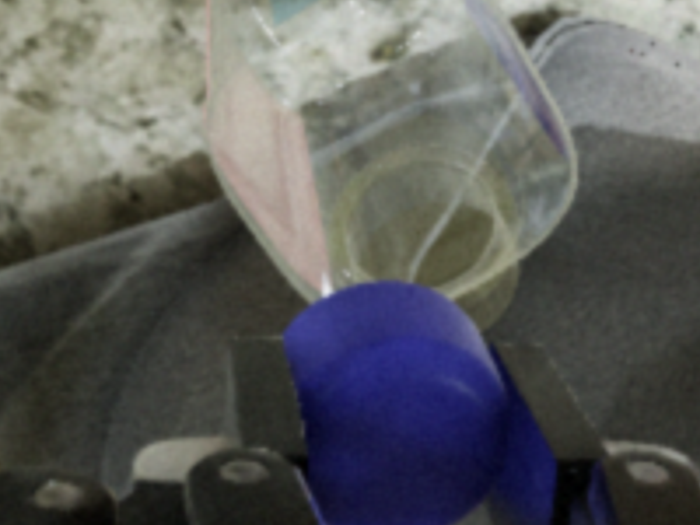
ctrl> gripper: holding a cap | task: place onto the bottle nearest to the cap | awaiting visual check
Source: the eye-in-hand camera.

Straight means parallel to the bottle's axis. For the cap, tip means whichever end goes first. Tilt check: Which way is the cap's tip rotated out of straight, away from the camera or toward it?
The tip is rotated 3° away from the camera.
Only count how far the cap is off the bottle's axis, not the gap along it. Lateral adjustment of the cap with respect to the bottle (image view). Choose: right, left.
Right
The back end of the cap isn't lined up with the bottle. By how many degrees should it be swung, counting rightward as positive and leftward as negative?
-3°
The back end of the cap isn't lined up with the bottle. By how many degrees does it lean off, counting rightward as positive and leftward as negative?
+3°
